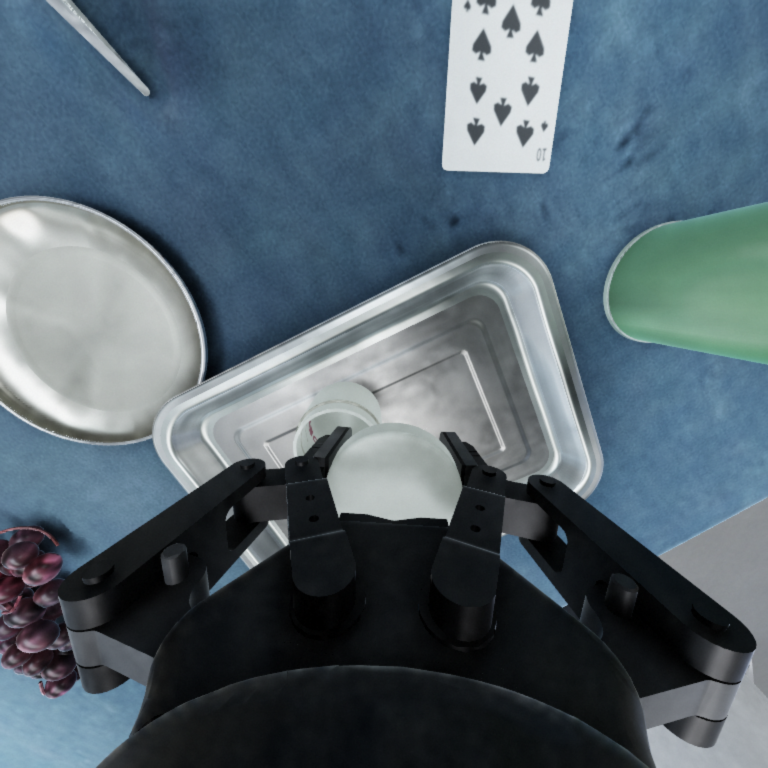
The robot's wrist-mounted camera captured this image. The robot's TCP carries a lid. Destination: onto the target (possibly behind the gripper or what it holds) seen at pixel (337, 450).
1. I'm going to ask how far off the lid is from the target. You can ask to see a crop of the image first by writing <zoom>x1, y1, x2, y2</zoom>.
<zoom>260, 330, 560, 630</zoom>
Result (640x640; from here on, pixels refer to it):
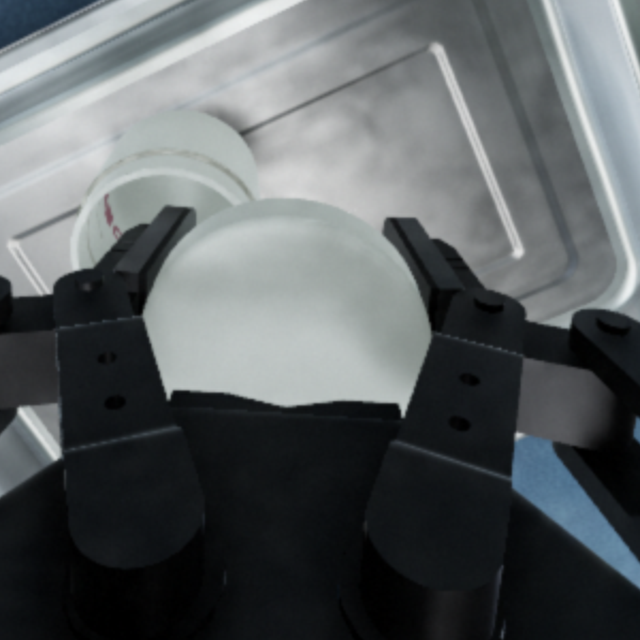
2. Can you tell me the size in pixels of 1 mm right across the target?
4.2
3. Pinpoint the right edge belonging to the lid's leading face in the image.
[421, 338]
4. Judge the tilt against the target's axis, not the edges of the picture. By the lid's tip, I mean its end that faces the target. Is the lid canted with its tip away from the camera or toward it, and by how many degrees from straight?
Tip away from the camera, 3.5°
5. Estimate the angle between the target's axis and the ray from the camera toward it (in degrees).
30.4°
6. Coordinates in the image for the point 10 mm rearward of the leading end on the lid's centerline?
[283, 356]
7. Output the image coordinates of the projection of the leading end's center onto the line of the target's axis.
[148, 334]
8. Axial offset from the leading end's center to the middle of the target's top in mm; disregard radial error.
29.8 mm
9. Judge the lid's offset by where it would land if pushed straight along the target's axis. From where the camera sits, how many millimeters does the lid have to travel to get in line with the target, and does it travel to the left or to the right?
26.4 mm, to the left
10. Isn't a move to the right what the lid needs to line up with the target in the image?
No
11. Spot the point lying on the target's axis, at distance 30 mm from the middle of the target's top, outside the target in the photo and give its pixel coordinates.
[148, 334]
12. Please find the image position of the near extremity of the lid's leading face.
[297, 197]
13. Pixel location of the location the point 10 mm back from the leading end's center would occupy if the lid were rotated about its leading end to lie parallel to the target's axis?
[288, 359]
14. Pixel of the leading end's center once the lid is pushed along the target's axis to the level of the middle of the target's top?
[277, 249]
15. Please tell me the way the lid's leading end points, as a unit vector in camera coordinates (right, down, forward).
[0.05, -0.23, 0.97]
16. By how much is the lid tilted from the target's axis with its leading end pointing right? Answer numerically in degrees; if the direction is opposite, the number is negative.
+4.9
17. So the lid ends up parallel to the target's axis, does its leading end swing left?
Yes
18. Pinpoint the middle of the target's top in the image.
[166, 256]
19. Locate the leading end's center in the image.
[285, 325]
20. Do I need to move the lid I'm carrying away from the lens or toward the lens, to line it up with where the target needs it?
I need to move it away from the lens.
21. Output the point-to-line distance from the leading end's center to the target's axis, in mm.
26.6 mm
